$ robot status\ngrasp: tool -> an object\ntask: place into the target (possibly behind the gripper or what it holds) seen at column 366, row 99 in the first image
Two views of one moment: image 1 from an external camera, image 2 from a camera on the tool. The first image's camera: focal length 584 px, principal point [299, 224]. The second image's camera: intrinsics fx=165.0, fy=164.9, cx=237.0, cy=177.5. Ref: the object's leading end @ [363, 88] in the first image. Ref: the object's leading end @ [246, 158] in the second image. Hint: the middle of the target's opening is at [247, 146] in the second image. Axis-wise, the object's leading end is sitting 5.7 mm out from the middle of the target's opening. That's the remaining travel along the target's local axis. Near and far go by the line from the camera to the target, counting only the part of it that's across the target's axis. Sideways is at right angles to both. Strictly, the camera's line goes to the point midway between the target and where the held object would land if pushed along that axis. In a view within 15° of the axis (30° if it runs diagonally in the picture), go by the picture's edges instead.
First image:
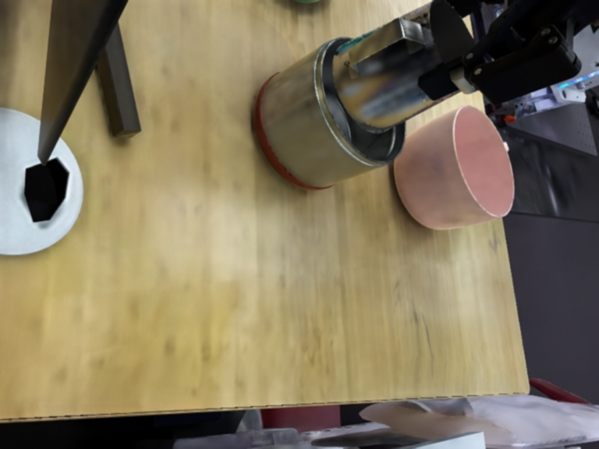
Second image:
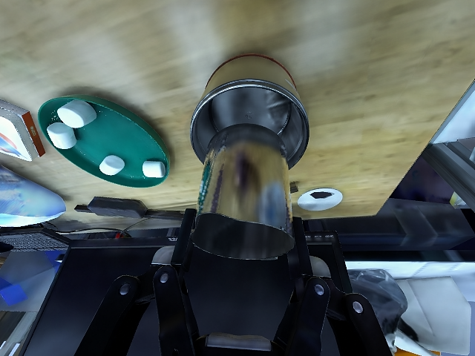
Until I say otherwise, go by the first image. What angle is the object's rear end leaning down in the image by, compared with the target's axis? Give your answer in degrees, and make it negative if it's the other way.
0
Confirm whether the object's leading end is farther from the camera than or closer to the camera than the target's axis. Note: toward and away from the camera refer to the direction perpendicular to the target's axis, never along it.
closer
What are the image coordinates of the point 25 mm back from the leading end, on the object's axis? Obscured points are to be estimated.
[388, 76]
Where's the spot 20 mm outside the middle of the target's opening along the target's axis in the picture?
[385, 90]
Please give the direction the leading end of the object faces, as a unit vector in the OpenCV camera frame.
[-0.71, 0.24, 0.66]
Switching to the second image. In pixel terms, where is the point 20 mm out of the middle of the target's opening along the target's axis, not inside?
[247, 160]
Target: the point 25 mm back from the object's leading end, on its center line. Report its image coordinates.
[245, 177]
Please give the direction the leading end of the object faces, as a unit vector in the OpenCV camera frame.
[0.07, -0.75, 0.65]
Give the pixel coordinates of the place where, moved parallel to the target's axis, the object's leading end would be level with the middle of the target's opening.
[246, 154]
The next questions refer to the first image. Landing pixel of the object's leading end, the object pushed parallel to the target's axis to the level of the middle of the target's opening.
[358, 91]
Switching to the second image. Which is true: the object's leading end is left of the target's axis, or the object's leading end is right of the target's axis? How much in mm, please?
1 mm left
